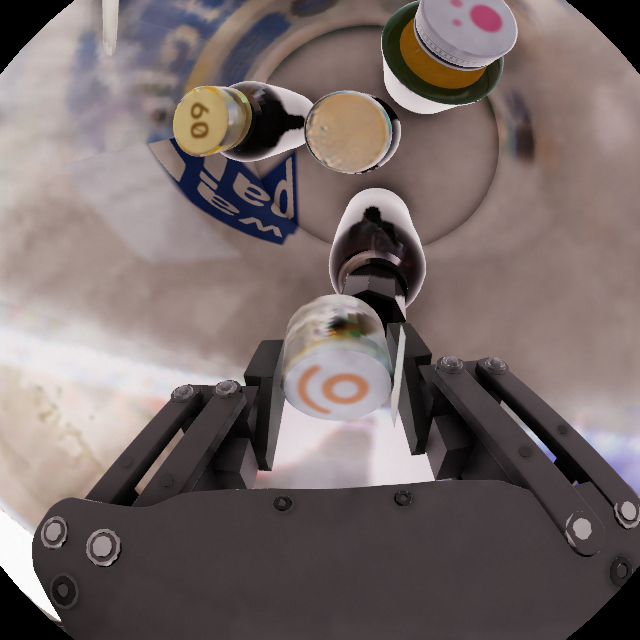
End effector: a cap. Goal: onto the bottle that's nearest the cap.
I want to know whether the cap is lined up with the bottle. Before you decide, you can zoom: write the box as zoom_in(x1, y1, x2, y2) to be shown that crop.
zoom_in(250, 240, 450, 440)
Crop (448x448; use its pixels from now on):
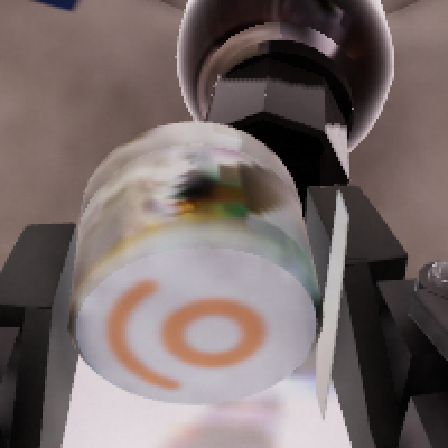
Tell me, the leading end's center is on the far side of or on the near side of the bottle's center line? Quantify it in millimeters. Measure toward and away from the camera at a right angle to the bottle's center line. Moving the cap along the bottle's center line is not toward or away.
3 mm to the near side
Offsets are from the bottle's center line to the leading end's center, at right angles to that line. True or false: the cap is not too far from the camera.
True
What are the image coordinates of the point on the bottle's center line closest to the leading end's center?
[259, 249]
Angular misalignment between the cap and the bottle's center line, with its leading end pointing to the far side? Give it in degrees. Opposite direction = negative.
5
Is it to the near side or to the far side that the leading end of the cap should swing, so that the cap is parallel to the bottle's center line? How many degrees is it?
5° to the near side
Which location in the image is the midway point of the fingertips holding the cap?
[192, 261]
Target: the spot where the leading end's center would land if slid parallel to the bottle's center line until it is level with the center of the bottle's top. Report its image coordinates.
[207, 155]
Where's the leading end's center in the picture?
[191, 222]
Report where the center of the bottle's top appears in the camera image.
[267, 180]
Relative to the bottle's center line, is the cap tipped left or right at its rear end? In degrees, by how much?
11° right
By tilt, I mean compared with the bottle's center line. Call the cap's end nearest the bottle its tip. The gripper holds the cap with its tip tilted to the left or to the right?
The tip is tilted to the left.
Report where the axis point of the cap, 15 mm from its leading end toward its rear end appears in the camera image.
[195, 298]
